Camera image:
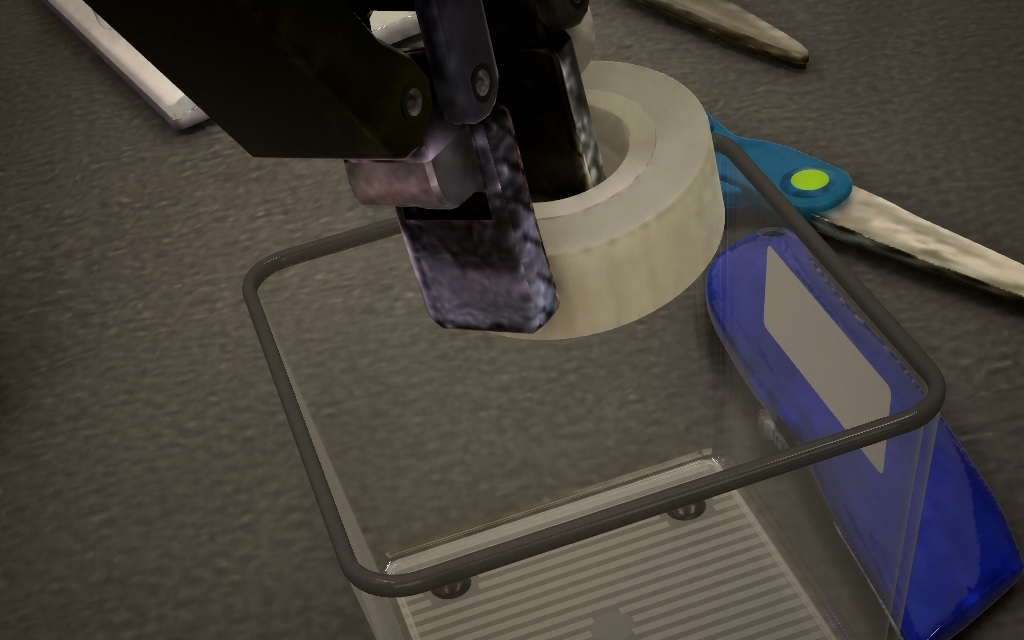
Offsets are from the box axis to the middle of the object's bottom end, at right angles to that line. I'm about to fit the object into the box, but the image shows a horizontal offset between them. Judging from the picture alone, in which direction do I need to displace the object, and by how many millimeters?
Left, 4 mm.
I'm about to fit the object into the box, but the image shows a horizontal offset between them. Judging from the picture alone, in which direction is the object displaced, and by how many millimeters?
Right, 4 mm.
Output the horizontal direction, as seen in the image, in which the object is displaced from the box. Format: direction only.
right
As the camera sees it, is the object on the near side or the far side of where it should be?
the far side
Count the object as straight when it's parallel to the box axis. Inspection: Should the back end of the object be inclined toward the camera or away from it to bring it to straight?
The back end should be inclined 6° away from the camera.
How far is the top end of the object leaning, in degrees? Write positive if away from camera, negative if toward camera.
-6°
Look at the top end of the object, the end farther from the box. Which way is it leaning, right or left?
Left
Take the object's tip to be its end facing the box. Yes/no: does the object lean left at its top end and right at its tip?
yes
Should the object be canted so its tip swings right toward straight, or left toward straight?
Left
